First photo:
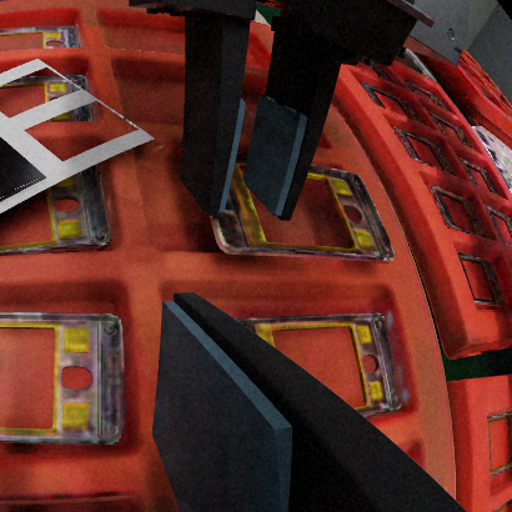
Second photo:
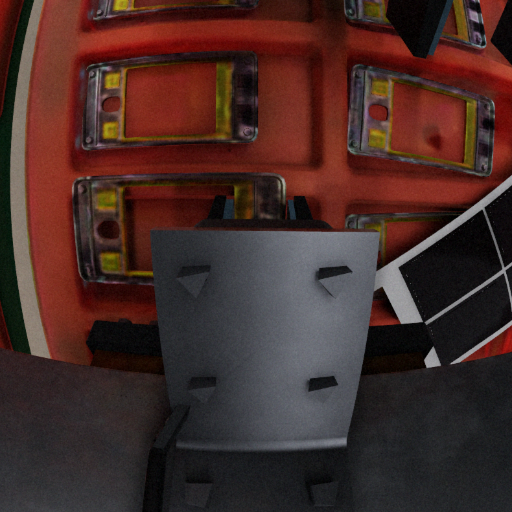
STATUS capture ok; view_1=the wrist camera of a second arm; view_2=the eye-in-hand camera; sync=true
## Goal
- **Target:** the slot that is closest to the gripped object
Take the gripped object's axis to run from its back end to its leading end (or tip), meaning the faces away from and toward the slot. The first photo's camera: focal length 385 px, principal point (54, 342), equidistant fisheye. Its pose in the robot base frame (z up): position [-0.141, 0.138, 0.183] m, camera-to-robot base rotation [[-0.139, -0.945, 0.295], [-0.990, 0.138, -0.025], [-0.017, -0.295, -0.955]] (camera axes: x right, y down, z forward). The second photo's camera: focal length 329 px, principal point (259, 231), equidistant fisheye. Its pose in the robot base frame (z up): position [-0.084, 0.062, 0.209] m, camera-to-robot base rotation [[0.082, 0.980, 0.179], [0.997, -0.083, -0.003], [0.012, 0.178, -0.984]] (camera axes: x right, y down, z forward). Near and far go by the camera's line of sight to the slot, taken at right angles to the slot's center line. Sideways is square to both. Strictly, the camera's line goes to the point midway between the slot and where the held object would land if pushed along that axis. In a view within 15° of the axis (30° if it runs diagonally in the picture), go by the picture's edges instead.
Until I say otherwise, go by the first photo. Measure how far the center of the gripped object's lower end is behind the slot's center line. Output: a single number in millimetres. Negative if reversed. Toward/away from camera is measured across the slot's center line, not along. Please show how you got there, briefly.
The first photo: leading end at (302, 209), slot at (270, 195)
The second photo: leading end at (173, 229), slot at (187, 260)
Let g be the gap along the axis, d the offset away from the first photo's camera, and s the offset to the right in the first photo
s ≈ 14.8 mm
In the first photo it looks 4.2 mm out along the axis: 0.76 g + 0.65 d - 0.03 s = 4.2
In the second photo it looks -6.9 mm out along the axis: 0.33 g + 0.93 d - 0.16 s = -6.9
Solving: g = 14.8 mm, d = -10.1 mm
Final answer: -10.1
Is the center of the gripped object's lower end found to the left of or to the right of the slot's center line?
Right
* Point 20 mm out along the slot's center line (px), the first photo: (289, 169)
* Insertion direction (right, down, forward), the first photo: [0.02, 0.30, 0.96]
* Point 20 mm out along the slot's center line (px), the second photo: (178, 272)
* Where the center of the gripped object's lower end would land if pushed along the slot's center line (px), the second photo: (181, 224)
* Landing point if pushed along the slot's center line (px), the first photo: (286, 227)
